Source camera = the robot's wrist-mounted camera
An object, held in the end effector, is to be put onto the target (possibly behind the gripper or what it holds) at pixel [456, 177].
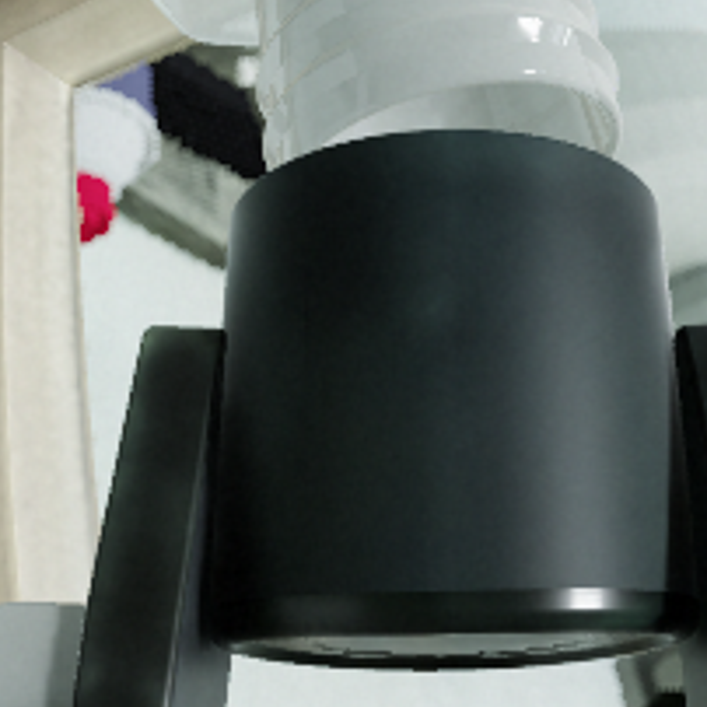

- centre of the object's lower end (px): (444, 233)
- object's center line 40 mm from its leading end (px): (451, 647)
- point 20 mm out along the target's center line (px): (504, 364)
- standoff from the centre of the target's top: 5 mm
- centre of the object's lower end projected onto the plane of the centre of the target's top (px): (434, 191)
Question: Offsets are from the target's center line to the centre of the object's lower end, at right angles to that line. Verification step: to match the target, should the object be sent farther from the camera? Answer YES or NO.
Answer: NO
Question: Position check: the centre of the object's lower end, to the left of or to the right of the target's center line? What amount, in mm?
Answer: left, 2 mm
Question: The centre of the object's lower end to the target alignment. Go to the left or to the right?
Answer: right
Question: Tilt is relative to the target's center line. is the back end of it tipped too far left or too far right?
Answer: left
